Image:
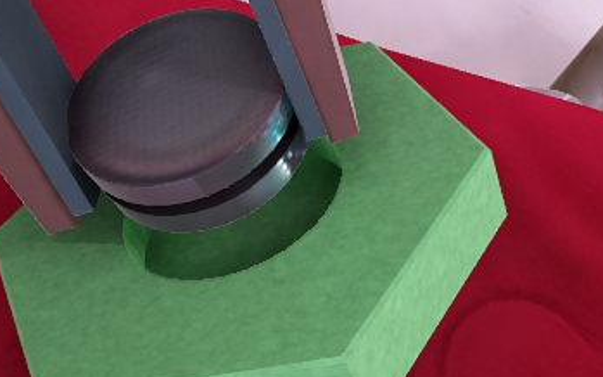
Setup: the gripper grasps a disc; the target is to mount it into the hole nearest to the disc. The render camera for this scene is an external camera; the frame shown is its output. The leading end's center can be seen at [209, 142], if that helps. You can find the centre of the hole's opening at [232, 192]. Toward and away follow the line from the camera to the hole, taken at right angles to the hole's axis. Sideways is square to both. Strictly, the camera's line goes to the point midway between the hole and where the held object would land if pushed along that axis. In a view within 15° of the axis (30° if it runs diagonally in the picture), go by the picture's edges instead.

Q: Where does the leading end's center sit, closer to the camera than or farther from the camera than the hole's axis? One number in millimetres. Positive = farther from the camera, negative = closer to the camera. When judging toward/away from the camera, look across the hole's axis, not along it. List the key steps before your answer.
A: Leading end at [209, 142], hole at [232, 192]
Gap along the axis ≈ 6.8 mm
Pushed straight in, it lands at [226, 173]
Its miss has a component of 19.7 px farther from the camera
Scale that way ≈ 3.83 px/mm
Offset = 19.7 / 3.83 = 5.1 mm
Answer: 5.1
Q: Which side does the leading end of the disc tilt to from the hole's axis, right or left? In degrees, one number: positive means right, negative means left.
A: 4
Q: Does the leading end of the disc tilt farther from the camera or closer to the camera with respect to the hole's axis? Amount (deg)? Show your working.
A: If it were straight, the disc would be seen about 56° from end-on
It's seen about 43° from end-on
Its back end leans 56 - 43 = 13° closer to the camera, so its leading end points farther from the camera
Answer: 13 degrees farther
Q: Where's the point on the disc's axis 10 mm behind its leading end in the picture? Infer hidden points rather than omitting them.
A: [182, 102]
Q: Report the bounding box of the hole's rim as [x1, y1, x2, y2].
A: [123, 118, 342, 279]
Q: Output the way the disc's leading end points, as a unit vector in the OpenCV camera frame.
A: [0.13, 0.55, 0.83]
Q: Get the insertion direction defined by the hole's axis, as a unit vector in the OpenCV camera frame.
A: [0.18, 0.71, 0.68]
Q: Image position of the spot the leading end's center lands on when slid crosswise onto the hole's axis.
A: [216, 160]
